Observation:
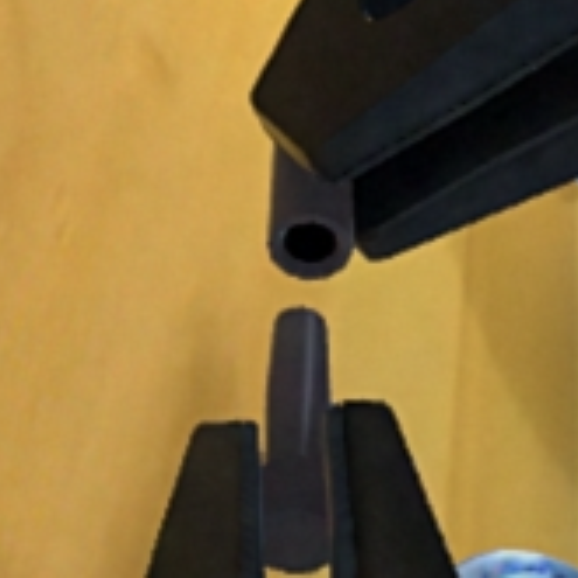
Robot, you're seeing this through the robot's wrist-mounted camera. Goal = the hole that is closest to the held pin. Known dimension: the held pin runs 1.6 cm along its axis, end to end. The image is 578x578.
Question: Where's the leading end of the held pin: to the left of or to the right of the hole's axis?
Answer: left
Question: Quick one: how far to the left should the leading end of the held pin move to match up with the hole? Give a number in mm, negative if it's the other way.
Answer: -0.7
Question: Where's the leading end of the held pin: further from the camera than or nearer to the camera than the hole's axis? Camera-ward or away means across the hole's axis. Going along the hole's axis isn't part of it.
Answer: nearer
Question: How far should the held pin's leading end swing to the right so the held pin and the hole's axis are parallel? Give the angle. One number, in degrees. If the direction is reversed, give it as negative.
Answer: 0
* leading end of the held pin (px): (300, 326)
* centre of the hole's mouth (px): (309, 247)
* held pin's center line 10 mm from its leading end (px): (296, 452)
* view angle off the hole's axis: 48 deg
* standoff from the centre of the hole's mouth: 16.9 mm
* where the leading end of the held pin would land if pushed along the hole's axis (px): (304, 163)
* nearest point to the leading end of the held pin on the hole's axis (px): (306, 419)
